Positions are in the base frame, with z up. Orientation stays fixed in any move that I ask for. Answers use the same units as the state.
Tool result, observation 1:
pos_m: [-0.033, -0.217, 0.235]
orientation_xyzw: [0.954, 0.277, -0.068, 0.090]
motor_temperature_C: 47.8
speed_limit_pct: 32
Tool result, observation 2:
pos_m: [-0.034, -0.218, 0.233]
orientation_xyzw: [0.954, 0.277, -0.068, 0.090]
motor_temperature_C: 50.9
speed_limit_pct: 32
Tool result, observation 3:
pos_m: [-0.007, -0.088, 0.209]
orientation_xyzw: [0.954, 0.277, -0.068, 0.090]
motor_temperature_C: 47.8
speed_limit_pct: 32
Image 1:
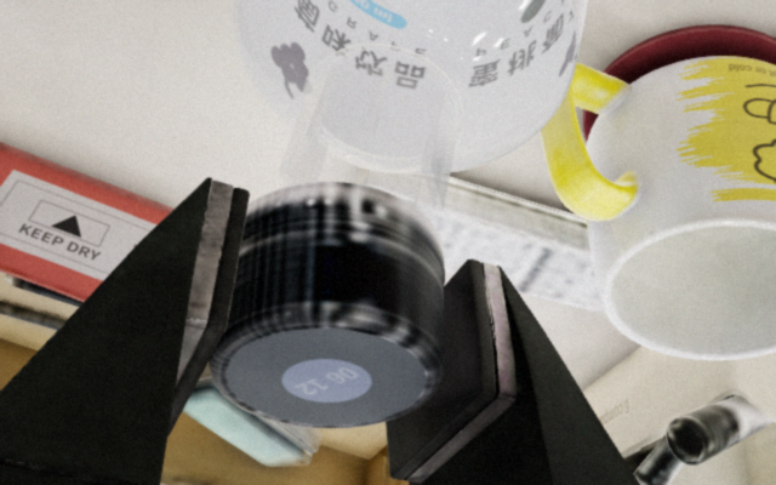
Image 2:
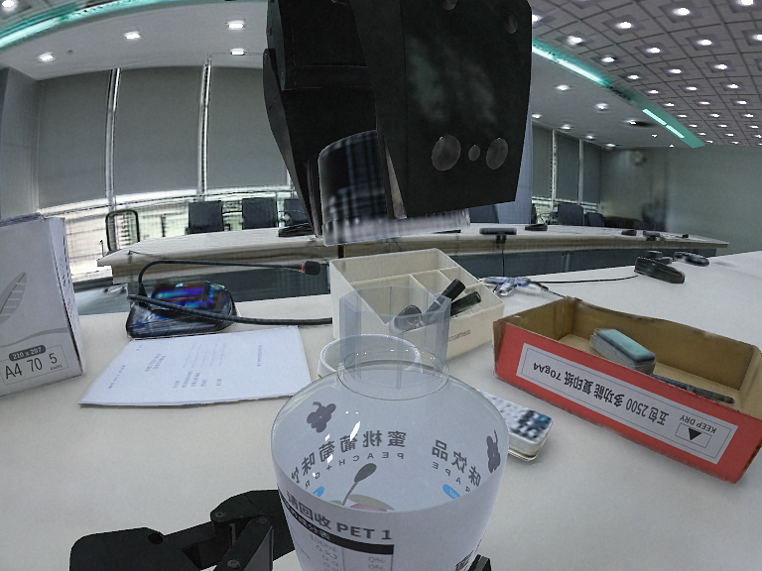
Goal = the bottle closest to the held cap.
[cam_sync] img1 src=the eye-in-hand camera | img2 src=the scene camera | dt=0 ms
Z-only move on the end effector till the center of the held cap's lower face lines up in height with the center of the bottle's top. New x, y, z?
[-0.007, -0.088, 0.194]
